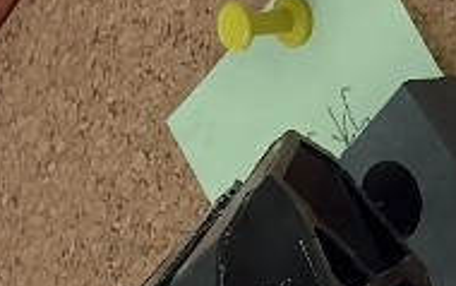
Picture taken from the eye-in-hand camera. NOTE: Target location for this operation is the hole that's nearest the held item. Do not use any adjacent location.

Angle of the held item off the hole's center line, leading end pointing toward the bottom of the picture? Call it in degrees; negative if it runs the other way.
-3
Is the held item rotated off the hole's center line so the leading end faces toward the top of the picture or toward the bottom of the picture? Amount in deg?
Up, 3°
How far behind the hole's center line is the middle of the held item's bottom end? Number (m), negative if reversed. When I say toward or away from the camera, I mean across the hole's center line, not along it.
+0.0002
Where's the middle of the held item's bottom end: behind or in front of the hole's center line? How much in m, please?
Behind, 0.0002 m
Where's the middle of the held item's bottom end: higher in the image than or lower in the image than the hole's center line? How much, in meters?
0.0000 m
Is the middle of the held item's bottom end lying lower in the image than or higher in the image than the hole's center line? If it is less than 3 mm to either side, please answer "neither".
neither
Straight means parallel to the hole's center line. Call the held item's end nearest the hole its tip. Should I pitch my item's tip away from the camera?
No.
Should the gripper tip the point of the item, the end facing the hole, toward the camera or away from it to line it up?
Toward the camera
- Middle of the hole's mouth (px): [390, 201]
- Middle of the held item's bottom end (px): [383, 203]
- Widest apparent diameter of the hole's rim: 83 px
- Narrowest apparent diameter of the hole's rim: 61 px
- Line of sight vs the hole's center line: 43°
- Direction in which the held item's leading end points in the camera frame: [0.57, -0.15, 0.81]
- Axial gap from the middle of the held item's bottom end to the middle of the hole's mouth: 0.0010 m
